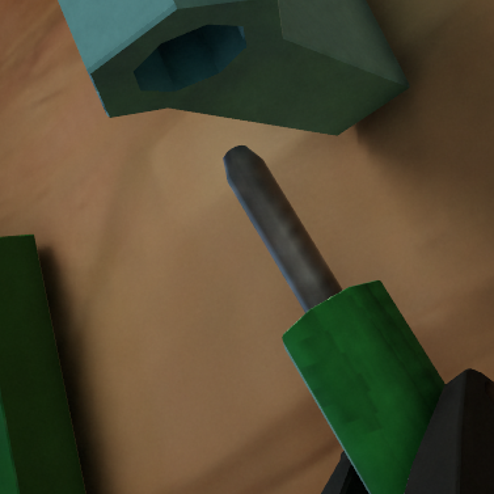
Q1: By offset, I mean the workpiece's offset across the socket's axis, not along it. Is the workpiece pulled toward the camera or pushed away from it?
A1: pushed
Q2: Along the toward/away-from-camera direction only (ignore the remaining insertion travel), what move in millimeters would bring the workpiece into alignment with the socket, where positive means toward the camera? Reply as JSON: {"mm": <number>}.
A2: {"mm": 9.9}
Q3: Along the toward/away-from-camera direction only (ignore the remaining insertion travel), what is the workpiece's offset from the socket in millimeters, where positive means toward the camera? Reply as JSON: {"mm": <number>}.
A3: {"mm": -9.9}
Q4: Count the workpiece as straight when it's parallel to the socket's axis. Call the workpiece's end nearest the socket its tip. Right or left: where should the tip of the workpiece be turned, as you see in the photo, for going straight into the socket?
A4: right
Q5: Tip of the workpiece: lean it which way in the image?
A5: Right
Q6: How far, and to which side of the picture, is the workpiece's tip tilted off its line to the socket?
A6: 6.4° to the left
